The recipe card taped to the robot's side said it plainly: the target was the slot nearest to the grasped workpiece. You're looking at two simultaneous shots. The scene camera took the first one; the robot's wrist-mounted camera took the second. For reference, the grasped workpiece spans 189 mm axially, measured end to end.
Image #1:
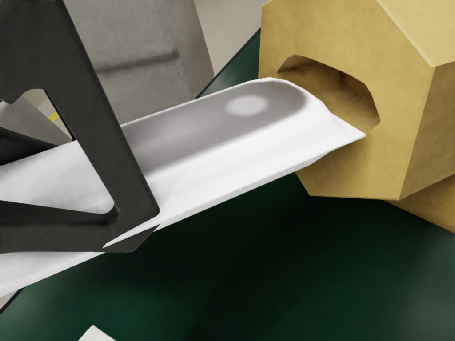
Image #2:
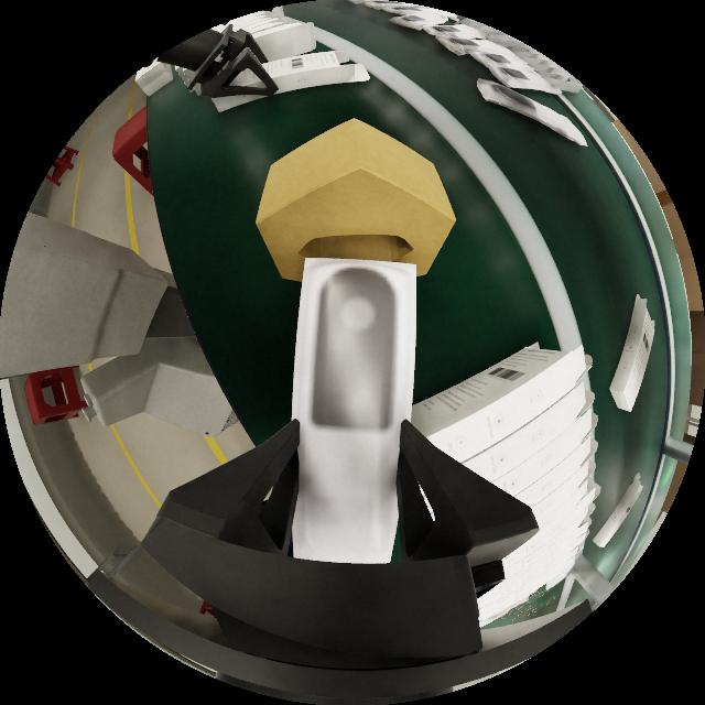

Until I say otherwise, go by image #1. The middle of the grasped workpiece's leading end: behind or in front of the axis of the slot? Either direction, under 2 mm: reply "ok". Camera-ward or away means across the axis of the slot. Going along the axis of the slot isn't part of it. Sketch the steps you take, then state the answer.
Image #1: leading end at (317,105), slot at (323,94)
Image #2: leading end at (360,260), slot at (356,249)
Let g be the gap along the axis, d the offset away from image #1's camera, and s the offset downward in image #1
s ≈ 3.4 mm
In image #1 it looks 3.0 mm out along the axis: 0.75 g + 0.66 d - 0.01 s = 3.0
In image #2 it looks 1.8 mm across the axis (right is positive): -0.88 d + 0.48 s = 1.8
Solving: g = 4.2 mm, d = -0.2 mm
So: ok
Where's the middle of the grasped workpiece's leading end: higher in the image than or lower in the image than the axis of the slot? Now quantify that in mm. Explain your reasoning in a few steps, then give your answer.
Leading end at (317,105), slot at (323,94)
Gap along the axis ≈ 4.3 mm
Pushed straight in, it lands at (325,102)
Its miss has a component of 9.0 px toward the bottom of the picture
Scale that way ≈ 2.62 px/mm
Offset = 9.0 / 2.62 = 3.4 mm
So: 3.4 mm lower
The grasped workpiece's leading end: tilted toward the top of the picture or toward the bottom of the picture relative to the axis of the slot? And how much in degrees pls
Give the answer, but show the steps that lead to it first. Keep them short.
Leading end at (317,105)
50 mm back along its center line: (198,150)
If it were straight, that would be at (203,138)
The difference has a component of 10.2 px toward the bottom of the picture
At about 2.97 px/mm, that's 10.2 / 2.97 = 3.4 mm
Its rear end leans asin(3.4 / 50) = 4° that way, so its leading end points toward the top of the picture
So: 4° up
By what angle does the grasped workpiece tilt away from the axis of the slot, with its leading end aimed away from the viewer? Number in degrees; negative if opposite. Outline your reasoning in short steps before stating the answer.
If it were straight, the grasped workpiece would be seen about 49° from end-on
It's seen about 59° from end-on
Its rear end leans 59 - 49 = 10° away from the viewer, so its leading end points toward the viewer
So: -10
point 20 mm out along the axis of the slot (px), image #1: (282,105)
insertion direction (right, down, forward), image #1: [0.84, -0.29, 0.46]
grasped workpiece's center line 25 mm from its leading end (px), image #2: (358,309)
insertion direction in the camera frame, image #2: [-0.04, -0.98, 0.21]
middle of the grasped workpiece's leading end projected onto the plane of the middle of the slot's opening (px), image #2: (360,252)
